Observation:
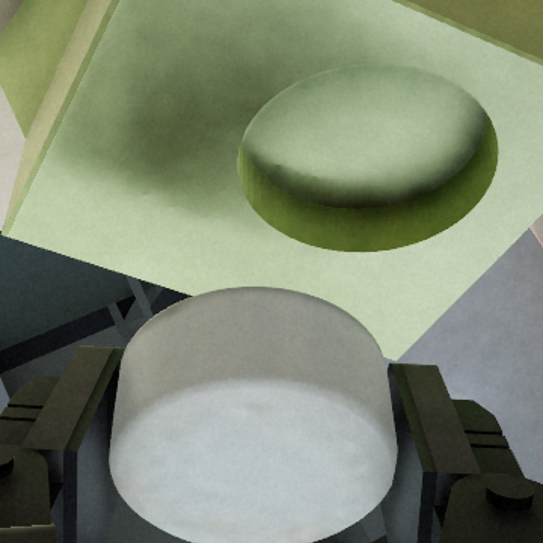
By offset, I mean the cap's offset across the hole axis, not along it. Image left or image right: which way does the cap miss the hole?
Image left
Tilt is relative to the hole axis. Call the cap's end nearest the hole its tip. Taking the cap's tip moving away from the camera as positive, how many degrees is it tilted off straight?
5°
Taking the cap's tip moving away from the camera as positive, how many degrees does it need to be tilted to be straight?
-5°
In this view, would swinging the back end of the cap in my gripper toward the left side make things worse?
No
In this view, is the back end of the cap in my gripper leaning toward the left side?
No
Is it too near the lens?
No
